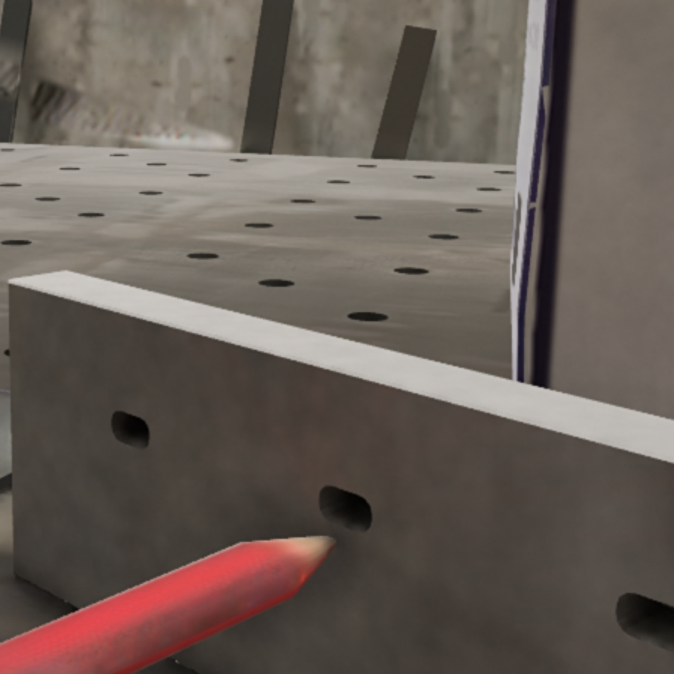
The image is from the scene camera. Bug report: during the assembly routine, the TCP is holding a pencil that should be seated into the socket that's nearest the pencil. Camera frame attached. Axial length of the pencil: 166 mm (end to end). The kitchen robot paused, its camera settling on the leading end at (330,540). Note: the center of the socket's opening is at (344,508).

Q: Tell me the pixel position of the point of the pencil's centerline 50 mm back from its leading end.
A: (83,650)
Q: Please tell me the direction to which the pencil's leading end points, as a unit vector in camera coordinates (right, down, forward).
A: [0.75, -0.21, 0.63]
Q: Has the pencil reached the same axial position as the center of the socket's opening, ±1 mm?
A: no
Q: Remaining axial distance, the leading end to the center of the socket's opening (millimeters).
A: 3.0 mm
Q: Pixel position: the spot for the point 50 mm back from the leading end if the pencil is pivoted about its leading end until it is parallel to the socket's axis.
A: (77,634)
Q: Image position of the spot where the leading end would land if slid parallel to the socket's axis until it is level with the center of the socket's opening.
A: (342,536)
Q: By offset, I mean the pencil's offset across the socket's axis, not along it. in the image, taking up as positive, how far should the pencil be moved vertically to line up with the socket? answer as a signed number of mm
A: +3.9 mm
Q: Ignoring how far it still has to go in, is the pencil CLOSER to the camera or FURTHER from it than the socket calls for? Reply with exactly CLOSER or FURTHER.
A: FURTHER
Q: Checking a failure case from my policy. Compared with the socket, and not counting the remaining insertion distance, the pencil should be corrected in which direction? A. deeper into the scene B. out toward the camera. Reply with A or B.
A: B
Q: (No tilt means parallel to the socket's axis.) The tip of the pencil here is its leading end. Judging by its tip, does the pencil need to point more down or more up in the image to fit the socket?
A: down
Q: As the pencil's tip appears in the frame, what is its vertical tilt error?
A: Tip tilted up
